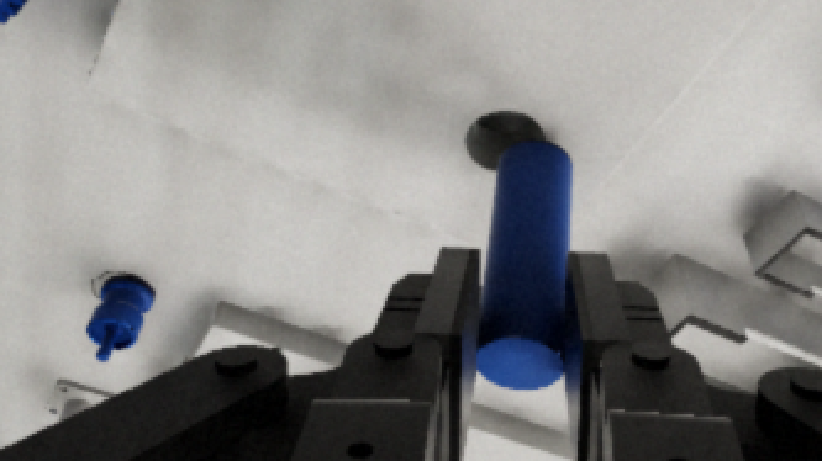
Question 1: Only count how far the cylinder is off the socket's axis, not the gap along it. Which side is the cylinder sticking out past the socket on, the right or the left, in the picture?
right
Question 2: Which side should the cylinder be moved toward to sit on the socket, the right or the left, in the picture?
left
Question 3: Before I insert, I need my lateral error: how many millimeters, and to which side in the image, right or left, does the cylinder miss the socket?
6.2 mm, right
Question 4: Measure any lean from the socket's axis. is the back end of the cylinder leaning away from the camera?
yes
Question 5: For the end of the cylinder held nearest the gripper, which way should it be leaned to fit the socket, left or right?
right
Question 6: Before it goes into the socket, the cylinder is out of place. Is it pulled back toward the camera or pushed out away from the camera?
Pushed out
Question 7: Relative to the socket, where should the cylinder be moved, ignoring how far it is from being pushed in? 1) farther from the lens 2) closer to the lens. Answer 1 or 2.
2
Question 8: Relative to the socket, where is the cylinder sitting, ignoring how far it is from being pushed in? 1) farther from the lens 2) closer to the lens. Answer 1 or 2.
1
